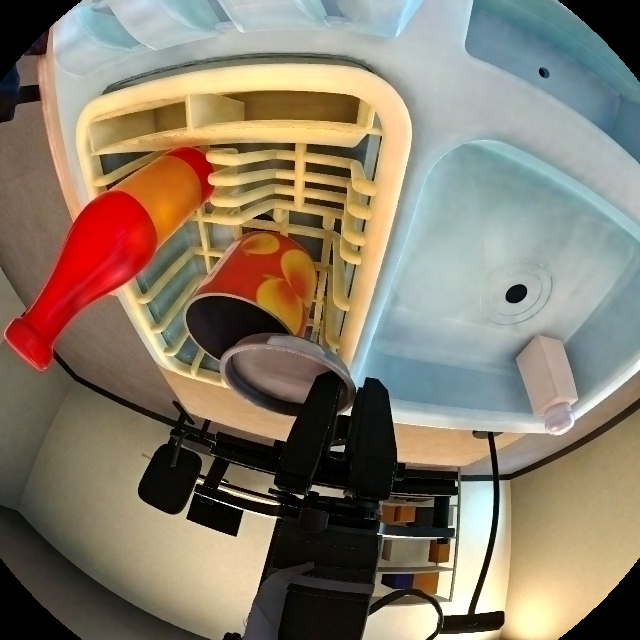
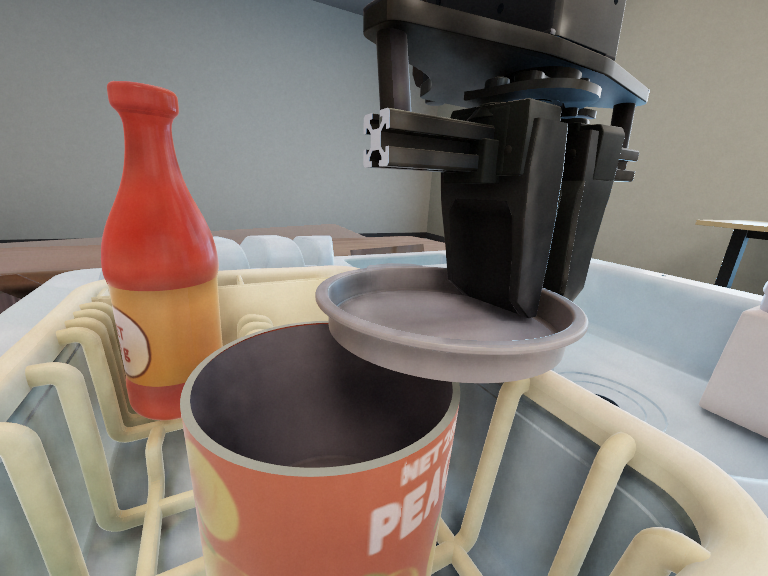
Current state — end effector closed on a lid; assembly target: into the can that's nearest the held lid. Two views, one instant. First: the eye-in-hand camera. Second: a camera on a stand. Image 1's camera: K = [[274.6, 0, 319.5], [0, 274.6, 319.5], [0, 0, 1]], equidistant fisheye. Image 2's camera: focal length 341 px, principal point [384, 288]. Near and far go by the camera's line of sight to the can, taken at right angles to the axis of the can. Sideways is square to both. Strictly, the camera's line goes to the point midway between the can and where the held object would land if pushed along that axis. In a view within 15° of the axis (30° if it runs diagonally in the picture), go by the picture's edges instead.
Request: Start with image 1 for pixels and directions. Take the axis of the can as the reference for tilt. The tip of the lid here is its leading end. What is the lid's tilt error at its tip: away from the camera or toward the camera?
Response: The tip is off by 2° away from the camera.
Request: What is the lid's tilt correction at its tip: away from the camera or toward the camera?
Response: The tip needs 2° toward the camera.
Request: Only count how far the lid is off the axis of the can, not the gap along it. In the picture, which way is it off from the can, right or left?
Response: right
